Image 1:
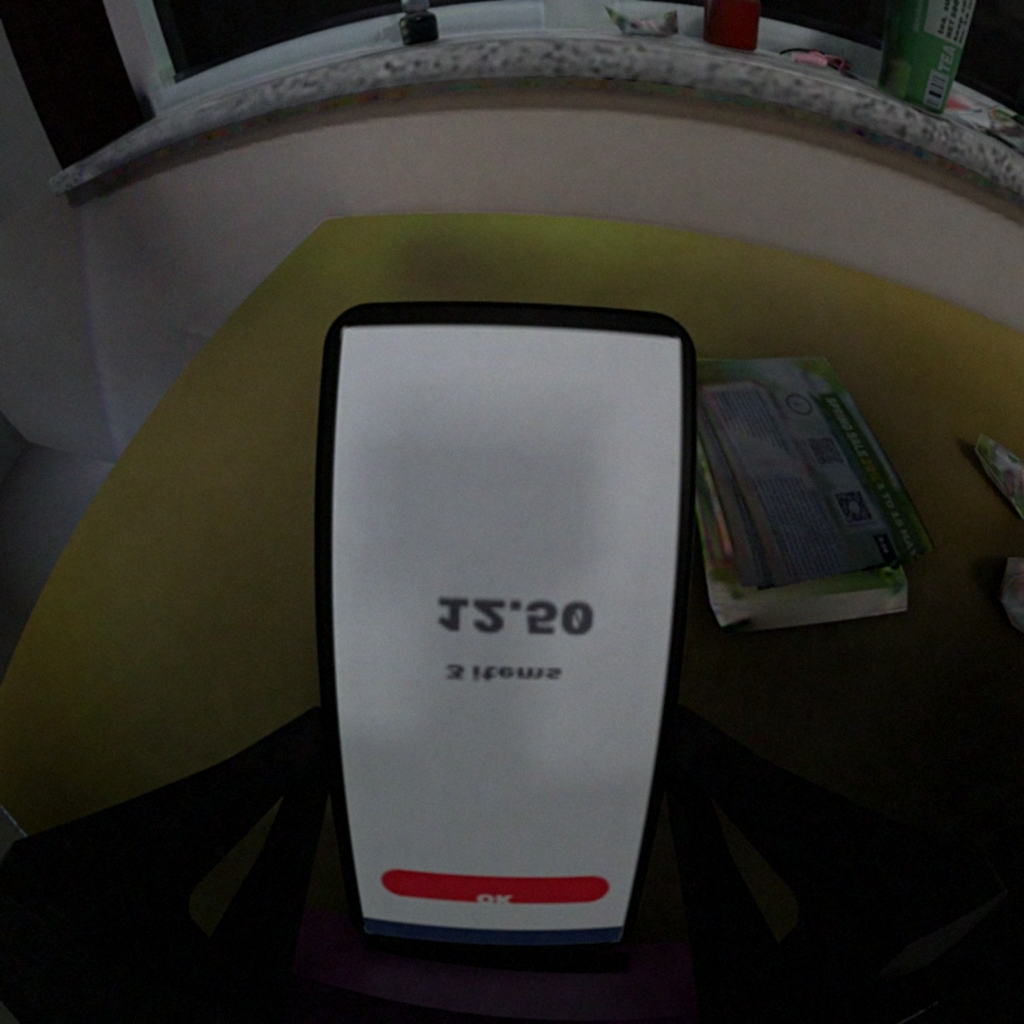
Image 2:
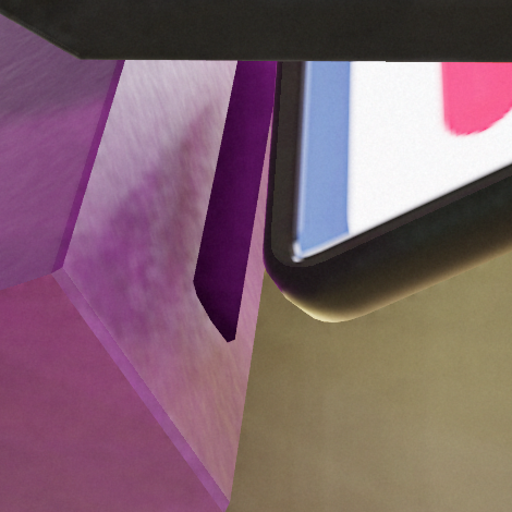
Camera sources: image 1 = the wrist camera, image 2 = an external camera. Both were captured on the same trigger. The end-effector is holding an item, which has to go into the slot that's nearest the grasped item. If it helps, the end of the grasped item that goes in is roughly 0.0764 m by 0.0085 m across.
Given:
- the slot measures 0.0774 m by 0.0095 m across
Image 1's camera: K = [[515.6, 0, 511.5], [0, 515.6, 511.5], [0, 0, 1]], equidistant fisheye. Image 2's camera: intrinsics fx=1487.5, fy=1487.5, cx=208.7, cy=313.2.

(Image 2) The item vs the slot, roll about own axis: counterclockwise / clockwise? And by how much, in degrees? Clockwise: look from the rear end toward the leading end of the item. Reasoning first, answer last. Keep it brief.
Across its leading end, its midline runs from (267, 76) to (305, 119)
Matched to the slot, that would run from (267, 74) to (305, 121)
So it's rolled about 6° counterclockwise
Answer: Counterclockwise, 6 deg

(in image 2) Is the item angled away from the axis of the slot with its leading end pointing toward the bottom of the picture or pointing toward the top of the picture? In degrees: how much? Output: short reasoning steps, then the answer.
Leading end at (286, 98)
10 mm back along its center line: (355, 61)
If it were straight, that would be at (362, 71)
The difference has a component of 11.5 px toward the top of the picture
At about 8.49 px/mm, that's 11.5 / 8.49 = 1.4 mm
Its rear end leans asin(1.4 / 10) = 8° that way, so its leading end points toward the bottom of the picture
Answer: Down, 8 deg

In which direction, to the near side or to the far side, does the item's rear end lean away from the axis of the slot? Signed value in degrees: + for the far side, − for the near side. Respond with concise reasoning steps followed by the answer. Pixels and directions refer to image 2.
If it were straight, the item would be seen about 73° from end-on
It's seen about 67° from end-on
Its rear end leans 73 - 67 = 6° to the near side, so its leading end points to the far side
Answer: -6

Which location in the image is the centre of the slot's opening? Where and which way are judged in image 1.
(492, 958)

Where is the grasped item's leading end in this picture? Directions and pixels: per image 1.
(491, 946)

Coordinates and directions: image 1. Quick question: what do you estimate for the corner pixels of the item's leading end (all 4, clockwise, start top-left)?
(374, 925), (610, 933), (615, 953), (368, 944)

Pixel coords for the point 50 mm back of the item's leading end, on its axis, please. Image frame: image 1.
(495, 813)

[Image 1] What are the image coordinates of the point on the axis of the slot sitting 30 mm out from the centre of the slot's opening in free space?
(494, 877)

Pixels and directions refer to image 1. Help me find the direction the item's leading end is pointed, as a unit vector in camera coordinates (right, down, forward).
[-0.03, 1.00, 0.04]

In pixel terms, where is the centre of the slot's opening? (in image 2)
(250, 110)

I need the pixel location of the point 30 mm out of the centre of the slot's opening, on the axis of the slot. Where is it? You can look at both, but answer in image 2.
(484, 28)

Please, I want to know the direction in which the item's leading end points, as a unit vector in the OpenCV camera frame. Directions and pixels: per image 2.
[-0.79, 0.36, 0.49]

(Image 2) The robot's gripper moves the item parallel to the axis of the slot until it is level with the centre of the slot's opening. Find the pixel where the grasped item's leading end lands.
(251, 110)

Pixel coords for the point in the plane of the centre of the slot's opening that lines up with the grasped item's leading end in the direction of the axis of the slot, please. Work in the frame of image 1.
(491, 957)

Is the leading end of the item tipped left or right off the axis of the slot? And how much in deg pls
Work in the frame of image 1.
0 deg
